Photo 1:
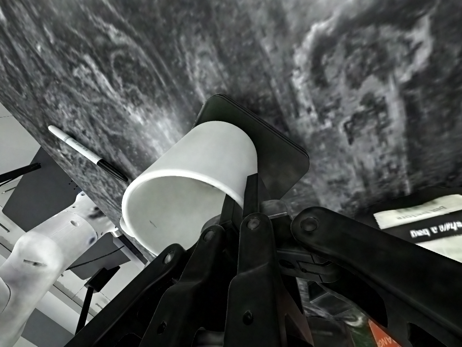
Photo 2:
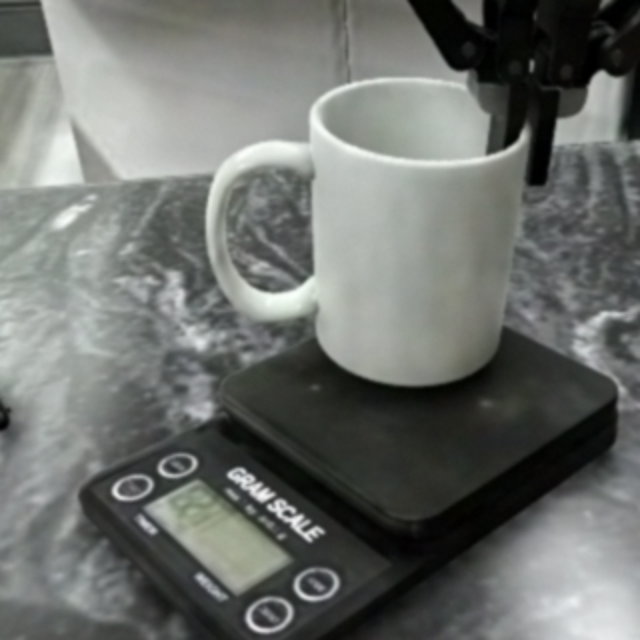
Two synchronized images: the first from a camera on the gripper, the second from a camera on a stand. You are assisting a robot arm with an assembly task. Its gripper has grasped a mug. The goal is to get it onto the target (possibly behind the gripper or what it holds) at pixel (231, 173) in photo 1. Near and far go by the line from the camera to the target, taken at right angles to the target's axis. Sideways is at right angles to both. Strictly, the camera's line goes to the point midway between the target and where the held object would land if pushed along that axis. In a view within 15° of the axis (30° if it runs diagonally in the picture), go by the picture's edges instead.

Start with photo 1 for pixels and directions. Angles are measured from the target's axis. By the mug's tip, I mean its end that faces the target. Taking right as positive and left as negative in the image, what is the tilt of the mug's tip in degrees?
-6°
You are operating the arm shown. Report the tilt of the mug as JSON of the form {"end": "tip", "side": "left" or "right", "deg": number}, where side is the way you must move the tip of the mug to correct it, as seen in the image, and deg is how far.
{"end": "tip", "side": "right", "deg": 6}
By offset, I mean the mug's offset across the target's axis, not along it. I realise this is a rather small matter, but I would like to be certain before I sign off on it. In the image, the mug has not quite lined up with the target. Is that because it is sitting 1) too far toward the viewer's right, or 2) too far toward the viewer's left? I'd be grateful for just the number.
2
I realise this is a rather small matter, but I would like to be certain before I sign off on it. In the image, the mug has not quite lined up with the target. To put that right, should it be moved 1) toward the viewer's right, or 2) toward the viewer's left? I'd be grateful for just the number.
1
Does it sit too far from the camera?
No.
